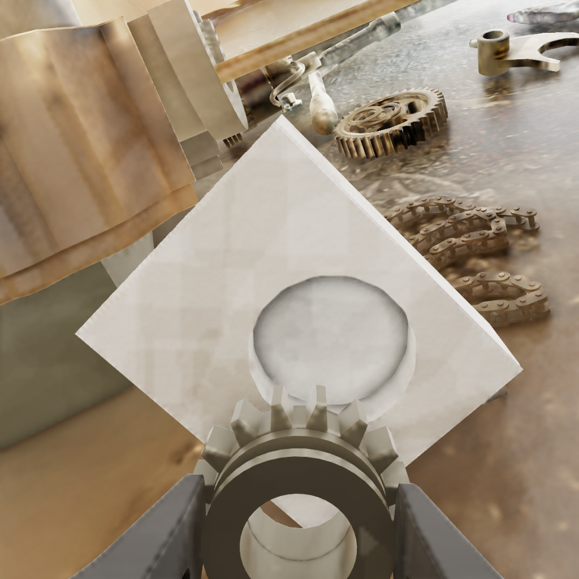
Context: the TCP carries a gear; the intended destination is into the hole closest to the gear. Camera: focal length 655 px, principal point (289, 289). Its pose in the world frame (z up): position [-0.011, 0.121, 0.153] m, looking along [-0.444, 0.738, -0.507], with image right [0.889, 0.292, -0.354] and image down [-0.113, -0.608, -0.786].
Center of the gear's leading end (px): (300, 483)
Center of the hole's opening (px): (331, 355)
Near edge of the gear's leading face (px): (297, 382)
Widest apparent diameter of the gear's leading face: 208 px
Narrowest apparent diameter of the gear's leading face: 193 px
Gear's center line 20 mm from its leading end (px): (298, 541)
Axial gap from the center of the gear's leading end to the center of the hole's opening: 36.5 mm
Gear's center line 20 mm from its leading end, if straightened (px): (298, 557)
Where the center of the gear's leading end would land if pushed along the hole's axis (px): (302, 394)
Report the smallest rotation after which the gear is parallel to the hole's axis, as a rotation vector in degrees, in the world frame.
[7, 2, -3]
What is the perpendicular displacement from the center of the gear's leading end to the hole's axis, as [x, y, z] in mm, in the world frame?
[8.7, 5.5, 6.8]
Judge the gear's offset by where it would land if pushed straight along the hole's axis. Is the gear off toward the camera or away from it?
away
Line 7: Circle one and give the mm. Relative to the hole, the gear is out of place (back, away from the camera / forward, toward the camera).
Back, away from the camera, 9.9 mm
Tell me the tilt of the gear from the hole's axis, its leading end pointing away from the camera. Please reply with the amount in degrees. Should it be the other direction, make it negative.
8
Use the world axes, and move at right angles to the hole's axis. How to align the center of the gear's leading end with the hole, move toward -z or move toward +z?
+z
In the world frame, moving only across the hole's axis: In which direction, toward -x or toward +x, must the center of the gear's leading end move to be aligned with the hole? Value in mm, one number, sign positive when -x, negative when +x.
-8.7
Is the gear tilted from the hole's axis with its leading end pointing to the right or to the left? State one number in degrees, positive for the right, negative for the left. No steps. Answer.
0
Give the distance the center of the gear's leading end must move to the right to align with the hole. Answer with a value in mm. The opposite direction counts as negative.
7.2
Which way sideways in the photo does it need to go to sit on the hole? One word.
right
